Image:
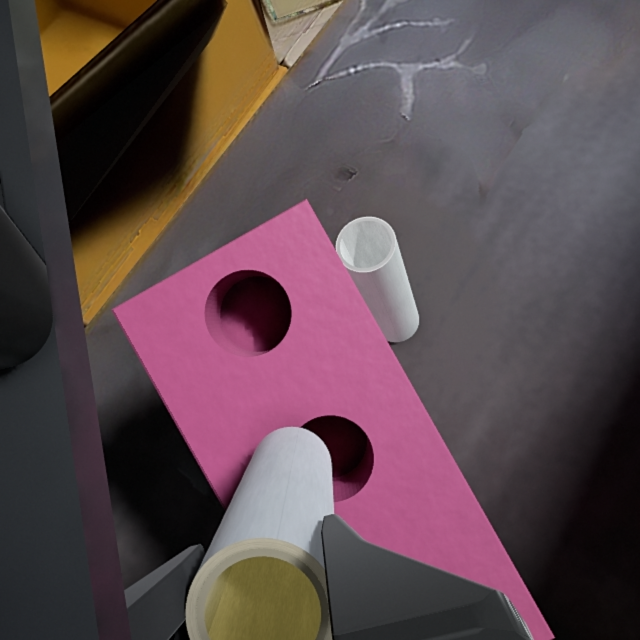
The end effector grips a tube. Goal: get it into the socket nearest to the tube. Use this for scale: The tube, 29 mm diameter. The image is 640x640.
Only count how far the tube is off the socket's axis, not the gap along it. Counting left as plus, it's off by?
14.3 mm

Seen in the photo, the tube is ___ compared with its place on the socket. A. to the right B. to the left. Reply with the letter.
B

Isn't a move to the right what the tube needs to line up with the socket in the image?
Yes

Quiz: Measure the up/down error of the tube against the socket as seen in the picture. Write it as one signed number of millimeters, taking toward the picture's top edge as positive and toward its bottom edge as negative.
+0.7 mm
